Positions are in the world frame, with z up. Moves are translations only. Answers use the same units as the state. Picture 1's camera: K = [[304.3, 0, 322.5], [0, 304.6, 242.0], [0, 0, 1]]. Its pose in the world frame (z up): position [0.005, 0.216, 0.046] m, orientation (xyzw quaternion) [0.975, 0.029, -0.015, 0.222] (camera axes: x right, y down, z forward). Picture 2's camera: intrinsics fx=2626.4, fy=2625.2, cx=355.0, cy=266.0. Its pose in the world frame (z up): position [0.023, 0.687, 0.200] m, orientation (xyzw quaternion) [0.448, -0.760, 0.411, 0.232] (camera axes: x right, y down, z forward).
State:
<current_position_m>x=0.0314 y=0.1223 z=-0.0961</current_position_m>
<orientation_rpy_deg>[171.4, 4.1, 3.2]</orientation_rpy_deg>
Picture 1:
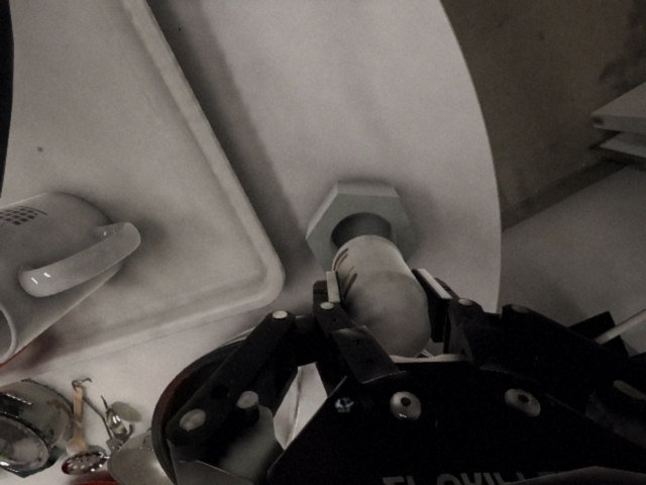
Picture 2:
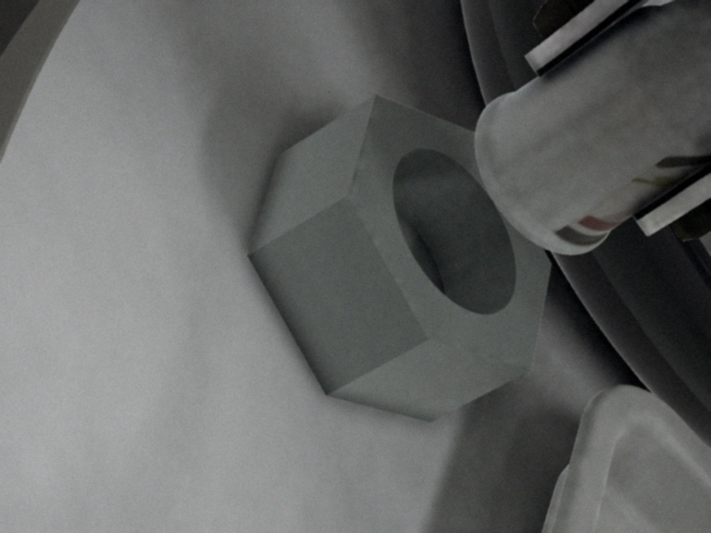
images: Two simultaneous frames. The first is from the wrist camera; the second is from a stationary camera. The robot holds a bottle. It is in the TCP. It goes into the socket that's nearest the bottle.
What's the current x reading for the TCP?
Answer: 0.0314 m

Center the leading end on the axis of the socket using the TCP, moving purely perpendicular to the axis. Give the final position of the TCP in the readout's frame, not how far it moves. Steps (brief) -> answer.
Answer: Now at x=0.0314 y=0.1223 z=-0.0961
Move by x=-0.0013 y=0.0041 z=0.0000
x: 0.0314 - 0.0013 = 0.0301
y: 0.1223 + 0.0041 = 0.1264
z: -0.0961 + 0.0000 = -0.0961
Answer: x=0.0301 y=0.1264 z=-0.0961

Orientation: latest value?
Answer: [171.4, 4.1, 3.2]
